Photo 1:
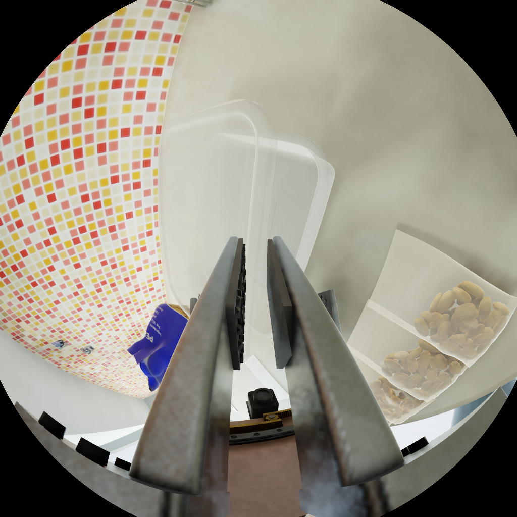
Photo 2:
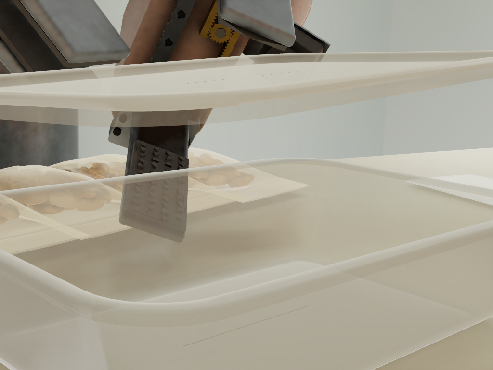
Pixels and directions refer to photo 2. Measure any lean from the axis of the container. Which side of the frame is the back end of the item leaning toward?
Left
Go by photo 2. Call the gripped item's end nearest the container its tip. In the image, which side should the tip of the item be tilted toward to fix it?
Left
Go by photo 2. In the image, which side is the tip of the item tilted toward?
Right
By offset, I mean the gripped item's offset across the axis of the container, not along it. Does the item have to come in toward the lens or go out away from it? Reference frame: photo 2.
out
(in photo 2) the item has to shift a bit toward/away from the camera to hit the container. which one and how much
away, 7.7 mm
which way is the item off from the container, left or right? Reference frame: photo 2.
left
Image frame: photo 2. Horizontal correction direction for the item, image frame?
right
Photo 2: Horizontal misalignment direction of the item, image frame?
left
